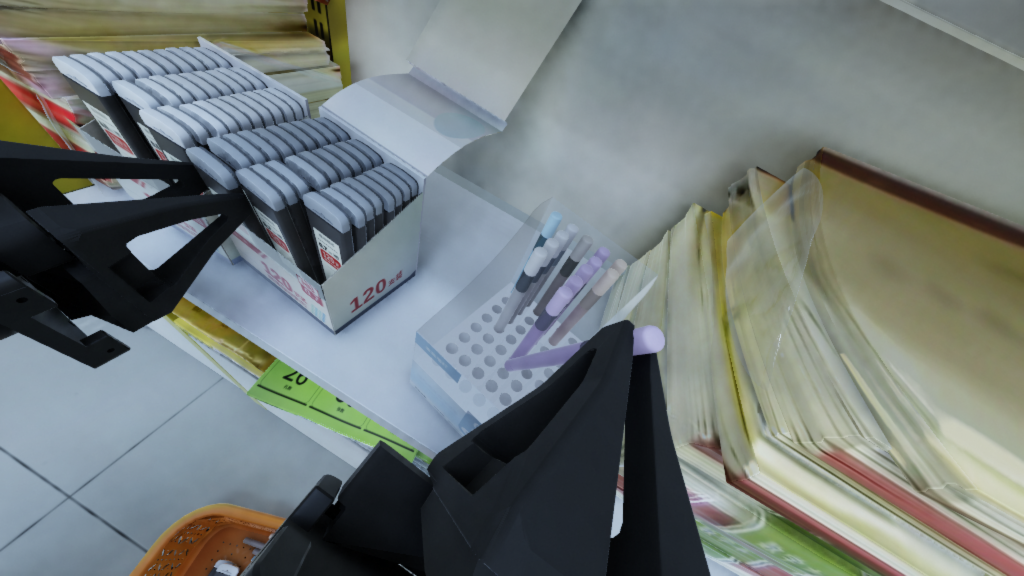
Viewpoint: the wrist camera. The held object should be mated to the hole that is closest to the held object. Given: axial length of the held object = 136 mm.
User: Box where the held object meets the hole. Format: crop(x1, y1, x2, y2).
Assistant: crop(460, 320, 560, 420)
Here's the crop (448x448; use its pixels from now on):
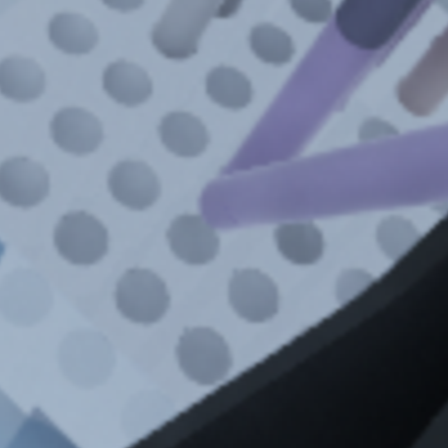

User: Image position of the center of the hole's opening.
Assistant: [194, 237]

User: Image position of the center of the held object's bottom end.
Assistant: [220, 204]

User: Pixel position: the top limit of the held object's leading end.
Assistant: [224, 177]

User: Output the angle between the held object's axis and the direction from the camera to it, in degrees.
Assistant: 20

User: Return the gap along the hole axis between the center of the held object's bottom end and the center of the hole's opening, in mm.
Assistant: 14.8

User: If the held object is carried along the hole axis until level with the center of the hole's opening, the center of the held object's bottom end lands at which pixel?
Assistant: [194, 239]

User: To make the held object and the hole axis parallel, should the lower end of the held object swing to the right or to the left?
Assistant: right

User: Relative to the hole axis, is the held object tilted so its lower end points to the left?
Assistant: yes

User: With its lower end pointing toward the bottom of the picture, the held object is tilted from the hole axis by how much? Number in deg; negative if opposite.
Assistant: -19

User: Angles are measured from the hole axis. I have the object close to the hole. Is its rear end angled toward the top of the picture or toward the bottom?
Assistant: Bottom
